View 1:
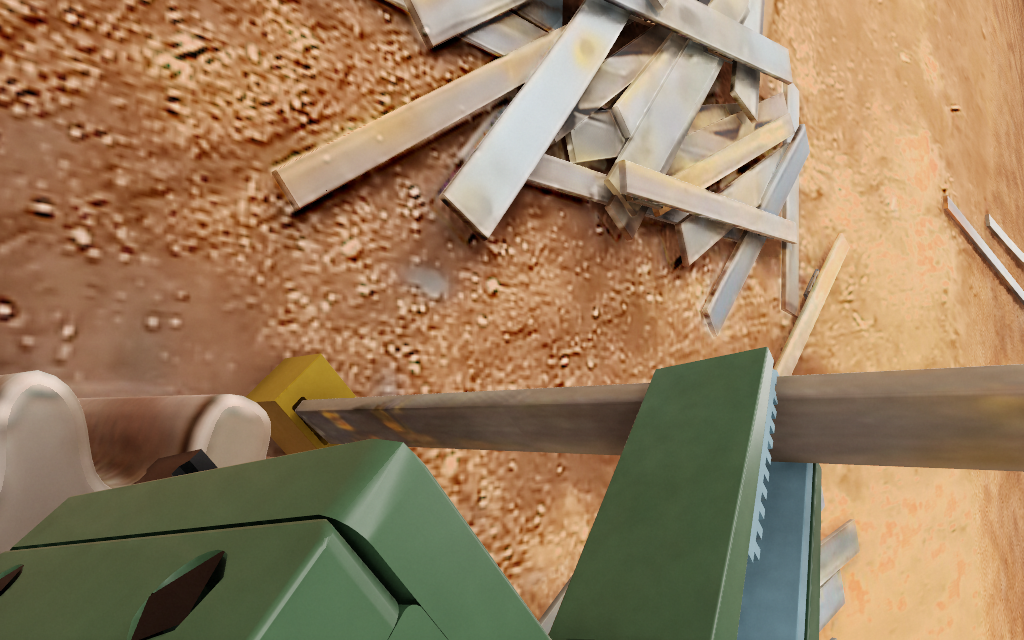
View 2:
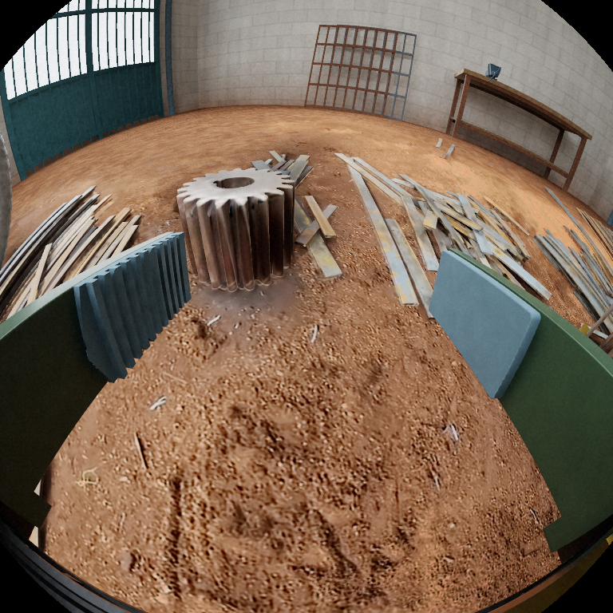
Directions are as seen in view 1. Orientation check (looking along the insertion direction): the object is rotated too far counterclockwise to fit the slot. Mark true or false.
True
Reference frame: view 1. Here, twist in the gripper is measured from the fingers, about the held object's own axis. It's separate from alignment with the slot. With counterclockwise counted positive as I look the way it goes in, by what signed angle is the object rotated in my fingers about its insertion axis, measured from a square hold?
9°
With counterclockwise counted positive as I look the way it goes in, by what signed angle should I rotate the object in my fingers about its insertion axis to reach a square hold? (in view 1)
-9°
